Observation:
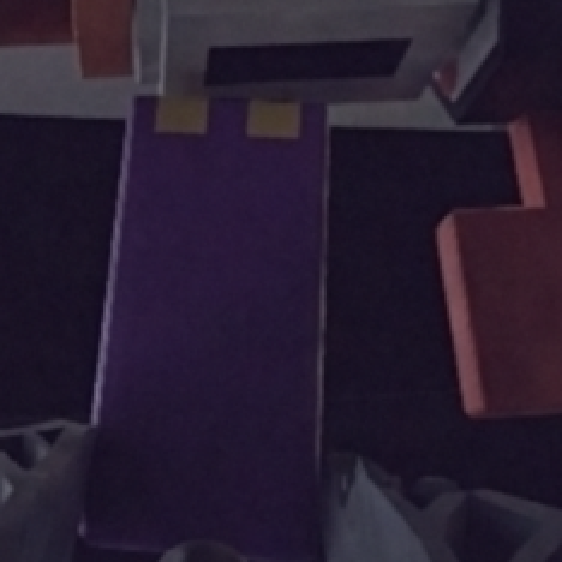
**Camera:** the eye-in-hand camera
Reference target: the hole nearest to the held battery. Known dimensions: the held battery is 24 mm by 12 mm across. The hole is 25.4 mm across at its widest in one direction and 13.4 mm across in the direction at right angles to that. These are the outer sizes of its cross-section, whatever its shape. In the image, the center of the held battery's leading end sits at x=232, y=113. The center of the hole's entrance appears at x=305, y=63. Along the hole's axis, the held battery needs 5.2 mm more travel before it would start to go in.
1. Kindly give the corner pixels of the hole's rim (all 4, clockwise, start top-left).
x=207, y=46, x=416, y=37, x=394, y=78, x=201, y=87
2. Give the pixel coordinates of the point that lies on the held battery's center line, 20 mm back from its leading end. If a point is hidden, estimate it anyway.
x=220, y=274
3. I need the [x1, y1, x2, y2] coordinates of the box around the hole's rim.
[201, 37, 416, 87]
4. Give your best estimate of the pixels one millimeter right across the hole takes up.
8.0
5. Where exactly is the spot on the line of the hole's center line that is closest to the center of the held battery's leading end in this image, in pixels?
x=310, y=102
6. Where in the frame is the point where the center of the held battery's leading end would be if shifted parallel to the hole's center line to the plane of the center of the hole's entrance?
x=228, y=74
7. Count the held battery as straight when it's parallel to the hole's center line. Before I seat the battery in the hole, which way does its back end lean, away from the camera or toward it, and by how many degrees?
Toward the camera, by 2 degrees.
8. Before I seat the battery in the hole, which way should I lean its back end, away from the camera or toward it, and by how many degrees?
Away from the camera, by 2 degrees.
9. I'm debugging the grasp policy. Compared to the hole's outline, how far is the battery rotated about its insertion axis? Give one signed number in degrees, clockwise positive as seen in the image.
-8°
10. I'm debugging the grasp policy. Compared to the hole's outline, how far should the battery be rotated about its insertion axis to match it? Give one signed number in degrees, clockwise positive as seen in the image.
8°
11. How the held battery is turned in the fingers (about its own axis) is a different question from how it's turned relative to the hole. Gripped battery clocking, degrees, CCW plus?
+8°
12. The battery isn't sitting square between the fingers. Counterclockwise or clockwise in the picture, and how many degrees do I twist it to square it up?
Clockwise, 8°
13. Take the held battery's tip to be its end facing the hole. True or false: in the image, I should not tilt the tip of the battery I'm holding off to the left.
False
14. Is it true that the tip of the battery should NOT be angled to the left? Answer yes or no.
no
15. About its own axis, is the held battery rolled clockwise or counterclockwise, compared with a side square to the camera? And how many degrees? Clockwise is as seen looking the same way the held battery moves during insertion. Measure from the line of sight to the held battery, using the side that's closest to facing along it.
5 deg counterclockwise
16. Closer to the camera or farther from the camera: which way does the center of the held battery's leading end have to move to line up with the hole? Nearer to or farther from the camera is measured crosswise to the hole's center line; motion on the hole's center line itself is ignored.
Closer
